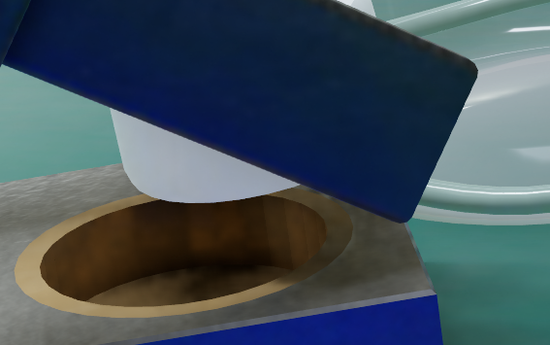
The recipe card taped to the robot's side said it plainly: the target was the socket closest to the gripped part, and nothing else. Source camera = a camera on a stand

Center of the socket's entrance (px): (183, 248)
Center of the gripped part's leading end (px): (263, 141)
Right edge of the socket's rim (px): (327, 227)
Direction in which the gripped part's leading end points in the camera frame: [0.23, 0.90, 0.36]
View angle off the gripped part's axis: 69°
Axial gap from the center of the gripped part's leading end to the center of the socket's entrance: 12 mm
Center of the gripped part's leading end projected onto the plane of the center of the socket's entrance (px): (275, 228)
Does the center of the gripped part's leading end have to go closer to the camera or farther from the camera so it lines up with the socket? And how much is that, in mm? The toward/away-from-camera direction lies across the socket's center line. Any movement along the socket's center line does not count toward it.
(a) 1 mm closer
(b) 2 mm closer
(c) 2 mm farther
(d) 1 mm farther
b
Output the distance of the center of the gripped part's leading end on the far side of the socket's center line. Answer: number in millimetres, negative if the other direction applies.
+2
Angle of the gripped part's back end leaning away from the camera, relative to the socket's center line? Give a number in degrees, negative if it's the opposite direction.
-1
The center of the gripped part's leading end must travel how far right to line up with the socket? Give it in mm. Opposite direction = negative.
-12
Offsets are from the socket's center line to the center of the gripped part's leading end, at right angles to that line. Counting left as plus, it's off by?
-12 mm
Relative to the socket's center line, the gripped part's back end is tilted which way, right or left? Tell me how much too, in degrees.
Left, 6°
